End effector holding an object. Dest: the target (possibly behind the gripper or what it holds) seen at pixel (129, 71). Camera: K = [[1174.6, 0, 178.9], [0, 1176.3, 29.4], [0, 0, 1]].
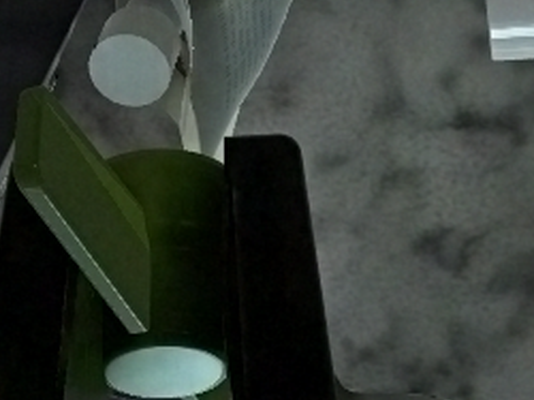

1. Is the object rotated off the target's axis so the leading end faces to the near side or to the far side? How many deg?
Near side, 17°
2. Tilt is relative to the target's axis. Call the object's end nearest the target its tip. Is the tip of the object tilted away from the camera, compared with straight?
No
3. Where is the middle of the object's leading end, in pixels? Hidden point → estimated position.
[159, 184]
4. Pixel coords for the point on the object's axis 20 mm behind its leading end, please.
[161, 369]
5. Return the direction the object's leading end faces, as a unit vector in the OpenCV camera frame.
[-0.02, -0.76, 0.65]
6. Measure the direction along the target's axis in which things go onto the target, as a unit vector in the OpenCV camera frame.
[0.17, -0.48, 0.86]
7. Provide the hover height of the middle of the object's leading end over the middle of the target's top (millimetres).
19.6 mm
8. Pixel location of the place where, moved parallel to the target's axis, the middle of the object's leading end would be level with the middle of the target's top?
[191, 85]
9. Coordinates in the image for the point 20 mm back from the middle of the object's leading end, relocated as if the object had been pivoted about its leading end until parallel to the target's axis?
[116, 318]
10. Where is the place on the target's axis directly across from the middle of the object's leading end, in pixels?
[89, 167]
